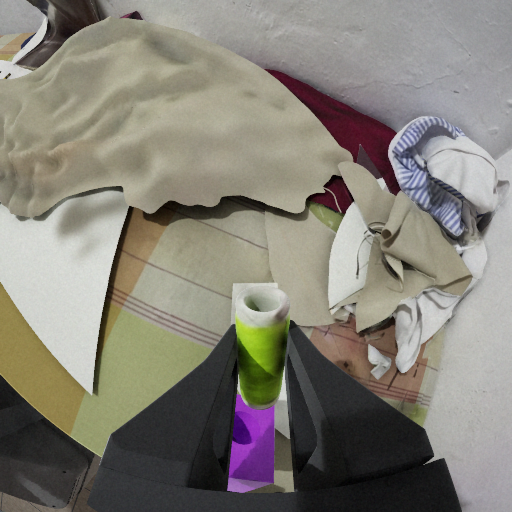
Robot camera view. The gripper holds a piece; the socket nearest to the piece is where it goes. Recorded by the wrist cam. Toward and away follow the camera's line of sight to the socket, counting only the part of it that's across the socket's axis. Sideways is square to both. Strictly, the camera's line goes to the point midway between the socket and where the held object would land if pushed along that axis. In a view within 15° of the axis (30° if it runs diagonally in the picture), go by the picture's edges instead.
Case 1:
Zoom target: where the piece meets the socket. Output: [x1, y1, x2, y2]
[220, 250, 450, 480]
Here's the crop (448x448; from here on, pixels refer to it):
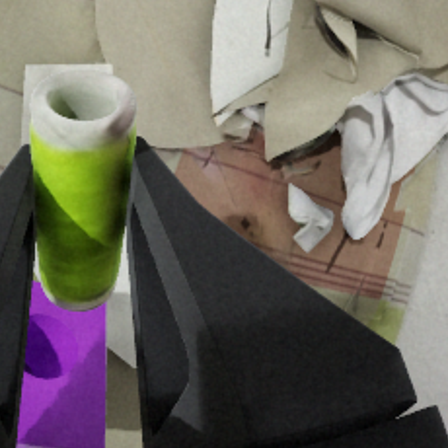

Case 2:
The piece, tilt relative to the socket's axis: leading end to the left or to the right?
Right

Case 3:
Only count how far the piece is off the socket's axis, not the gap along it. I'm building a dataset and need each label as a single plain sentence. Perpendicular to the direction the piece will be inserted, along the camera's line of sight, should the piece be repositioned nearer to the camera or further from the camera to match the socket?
It should be repositioned nearer to the camera.

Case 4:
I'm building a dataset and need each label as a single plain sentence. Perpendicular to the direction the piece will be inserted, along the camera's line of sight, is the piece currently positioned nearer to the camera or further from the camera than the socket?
It is positioned further from the camera.

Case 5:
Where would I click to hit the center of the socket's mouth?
(43, 345)

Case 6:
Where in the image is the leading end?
(78, 282)

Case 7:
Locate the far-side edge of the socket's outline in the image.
(64, 324)

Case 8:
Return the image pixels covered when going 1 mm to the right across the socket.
3.3

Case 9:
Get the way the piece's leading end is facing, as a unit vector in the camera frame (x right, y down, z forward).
[-0.01, 0.89, 0.45]

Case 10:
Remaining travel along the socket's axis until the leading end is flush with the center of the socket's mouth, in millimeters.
25 mm

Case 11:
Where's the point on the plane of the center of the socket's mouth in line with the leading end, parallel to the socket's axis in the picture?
(47, 316)

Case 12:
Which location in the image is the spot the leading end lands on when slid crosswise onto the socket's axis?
(76, 315)

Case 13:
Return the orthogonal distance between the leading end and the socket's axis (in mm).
11 mm
